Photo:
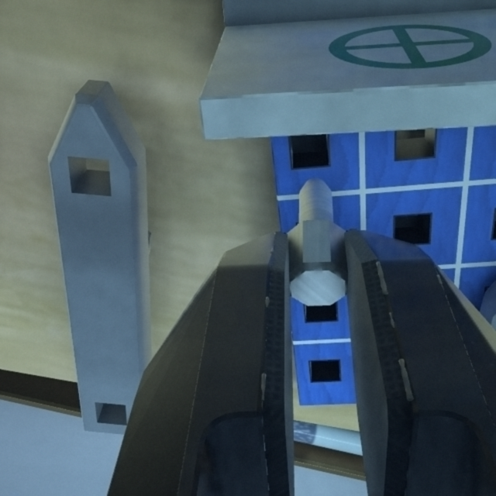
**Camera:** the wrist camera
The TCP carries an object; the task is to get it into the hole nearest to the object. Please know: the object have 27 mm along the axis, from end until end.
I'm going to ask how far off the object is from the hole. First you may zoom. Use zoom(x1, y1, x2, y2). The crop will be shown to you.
zoom(220, 90, 430, 300)
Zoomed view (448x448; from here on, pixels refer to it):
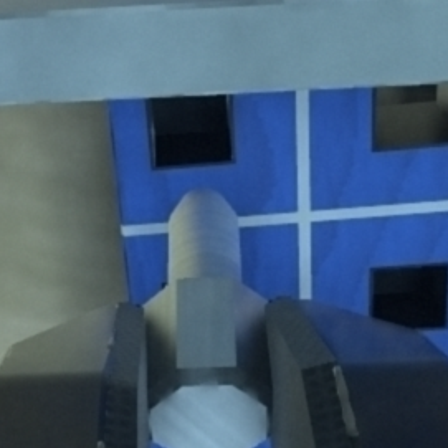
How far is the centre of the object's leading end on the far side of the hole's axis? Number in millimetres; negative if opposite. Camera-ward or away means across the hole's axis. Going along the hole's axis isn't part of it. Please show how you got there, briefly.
Leading end at (202, 203), hole at (190, 128)
Gap along the axis ≈ 10.8 mm
Pushed straight in, it lands at (199, 153)
Its miss has a component of 25.5 px away from the camera
Scale that way ≈ 9.13 px/mm
Offset = 25.5 / 9.13 = 2.8 mm
=> +2.8
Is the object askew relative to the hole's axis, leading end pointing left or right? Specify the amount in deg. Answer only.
Right, 2°
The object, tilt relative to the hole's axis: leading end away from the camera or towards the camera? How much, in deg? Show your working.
If it were straight, the object would be seen about 28° from end-on
It's seen about 40° from end-on
Its back end leans 40 - 28 = 12° away from the camera, so its leading end points towards the camera
=> Towards, 12°
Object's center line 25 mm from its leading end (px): (208, 404)
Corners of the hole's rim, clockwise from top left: (148, 95), (228, 88), (232, 160), (154, 167)
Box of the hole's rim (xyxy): [148, 88, 232, 167]
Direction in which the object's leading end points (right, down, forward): [0.06, -0.72, 0.70]
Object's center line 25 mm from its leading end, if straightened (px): (214, 355)
